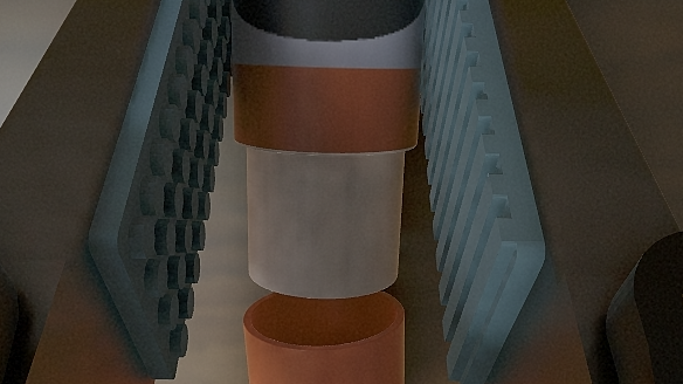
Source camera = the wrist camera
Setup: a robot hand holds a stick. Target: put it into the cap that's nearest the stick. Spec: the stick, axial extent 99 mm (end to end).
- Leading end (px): [323, 271]
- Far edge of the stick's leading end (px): [322, 249]
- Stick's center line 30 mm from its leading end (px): [327, 68]
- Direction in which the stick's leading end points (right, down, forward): [-0.03, 0.95, 0.30]
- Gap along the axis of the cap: 8.0 mm
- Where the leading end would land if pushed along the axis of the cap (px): [325, 318]
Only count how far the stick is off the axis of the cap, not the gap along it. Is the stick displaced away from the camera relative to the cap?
No
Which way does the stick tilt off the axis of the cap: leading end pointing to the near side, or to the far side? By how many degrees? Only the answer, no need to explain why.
Near side, 1°
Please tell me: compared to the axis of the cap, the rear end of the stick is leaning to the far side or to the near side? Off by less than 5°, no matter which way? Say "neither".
neither
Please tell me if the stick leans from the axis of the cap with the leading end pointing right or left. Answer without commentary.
Left
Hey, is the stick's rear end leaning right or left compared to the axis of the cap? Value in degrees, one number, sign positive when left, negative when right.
-4
